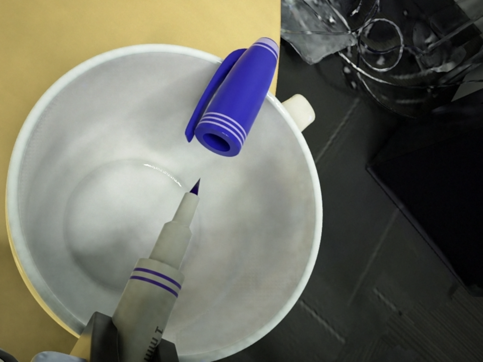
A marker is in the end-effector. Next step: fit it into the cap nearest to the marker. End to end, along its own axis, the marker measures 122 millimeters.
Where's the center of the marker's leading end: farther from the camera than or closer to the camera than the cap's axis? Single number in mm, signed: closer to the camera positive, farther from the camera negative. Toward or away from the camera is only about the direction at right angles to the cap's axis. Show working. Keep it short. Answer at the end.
Leading end at x=200, y=177, cap at x=216, y=142
Gap along the axis ≈ 15.6 mm
Pushed straight in, it lands at x=219, y=141
Its miss has a component of 2.0 px closer to the camera
Scale that way ≈ 1.22 px/mm
Offset = 2.0 / 1.22 = 1.6 mm
So: +1.6
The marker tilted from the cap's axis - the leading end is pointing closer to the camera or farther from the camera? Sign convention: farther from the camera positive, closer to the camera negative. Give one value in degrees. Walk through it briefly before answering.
If it were straight, the marker would be seen about 69° from end-on
It's seen about 64° from end-on
Its rear end leans 69 - 64 = 5° closer to the camera, so its leading end points farther from the camera
So: +5
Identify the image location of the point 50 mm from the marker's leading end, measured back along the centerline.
x=142, y=315
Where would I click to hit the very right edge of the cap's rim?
x=229, y=149
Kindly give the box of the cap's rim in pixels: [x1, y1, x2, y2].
[202, 133, 230, 151]
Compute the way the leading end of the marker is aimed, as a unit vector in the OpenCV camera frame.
[0.31, -0.83, 0.47]
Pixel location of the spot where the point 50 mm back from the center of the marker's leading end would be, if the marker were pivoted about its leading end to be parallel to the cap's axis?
x=129, y=312
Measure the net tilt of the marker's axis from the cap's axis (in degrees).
7 deg
